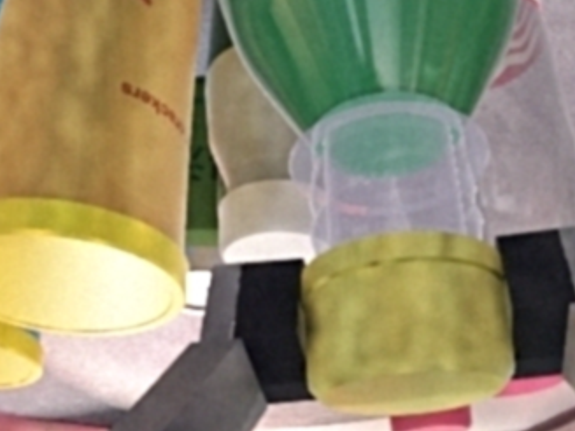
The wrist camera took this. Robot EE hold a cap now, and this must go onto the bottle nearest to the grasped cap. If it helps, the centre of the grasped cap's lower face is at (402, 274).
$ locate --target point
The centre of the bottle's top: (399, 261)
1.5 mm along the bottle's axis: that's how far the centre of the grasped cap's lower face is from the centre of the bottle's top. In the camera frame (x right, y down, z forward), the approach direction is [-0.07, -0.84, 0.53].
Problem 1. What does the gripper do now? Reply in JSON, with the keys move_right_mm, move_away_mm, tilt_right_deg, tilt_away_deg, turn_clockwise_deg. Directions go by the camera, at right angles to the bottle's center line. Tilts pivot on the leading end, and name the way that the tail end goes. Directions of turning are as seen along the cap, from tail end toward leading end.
{"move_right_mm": -0.2, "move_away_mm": -1.5, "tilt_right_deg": 0, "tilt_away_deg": -1, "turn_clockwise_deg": 0}
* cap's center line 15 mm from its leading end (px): (410, 367)
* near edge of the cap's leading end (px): (397, 232)
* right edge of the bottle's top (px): (482, 252)
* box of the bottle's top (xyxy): [316, 223, 481, 293]
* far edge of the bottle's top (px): (402, 292)
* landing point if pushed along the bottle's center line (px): (401, 265)
